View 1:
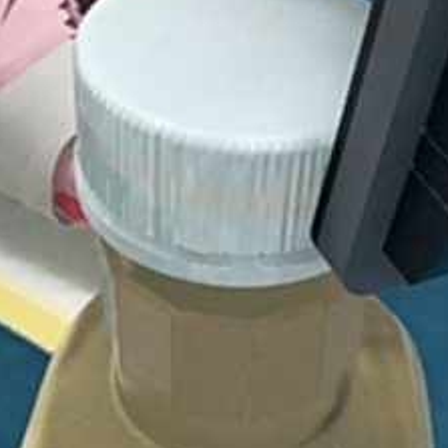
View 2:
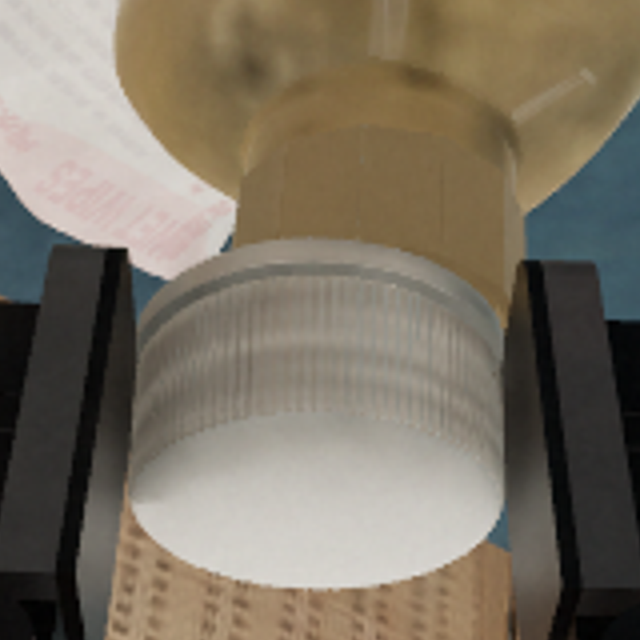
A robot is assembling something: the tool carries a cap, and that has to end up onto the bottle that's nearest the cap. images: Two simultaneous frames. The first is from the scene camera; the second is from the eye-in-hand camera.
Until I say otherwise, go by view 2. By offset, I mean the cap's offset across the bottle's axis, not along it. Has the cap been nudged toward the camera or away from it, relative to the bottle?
Toward it
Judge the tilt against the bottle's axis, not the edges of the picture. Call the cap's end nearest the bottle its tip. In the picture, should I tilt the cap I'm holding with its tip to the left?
No
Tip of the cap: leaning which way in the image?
Left
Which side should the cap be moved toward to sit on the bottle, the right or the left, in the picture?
right
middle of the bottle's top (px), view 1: (240, 222)
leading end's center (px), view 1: (239, 167)
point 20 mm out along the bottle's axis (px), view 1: (247, 79)
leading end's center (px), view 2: (319, 349)
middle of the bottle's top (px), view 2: (370, 336)
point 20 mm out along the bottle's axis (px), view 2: (360, 504)
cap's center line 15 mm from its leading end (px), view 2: (316, 477)
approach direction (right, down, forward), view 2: [0.06, -0.80, 0.60]
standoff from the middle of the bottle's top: 3.7 mm
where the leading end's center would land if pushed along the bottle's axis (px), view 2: (321, 320)
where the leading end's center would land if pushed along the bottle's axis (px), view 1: (238, 191)
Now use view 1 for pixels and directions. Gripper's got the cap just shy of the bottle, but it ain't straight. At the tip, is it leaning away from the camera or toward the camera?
Away
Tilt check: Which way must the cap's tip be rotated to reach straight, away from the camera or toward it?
The tip must be rotated 3° toward the camera.
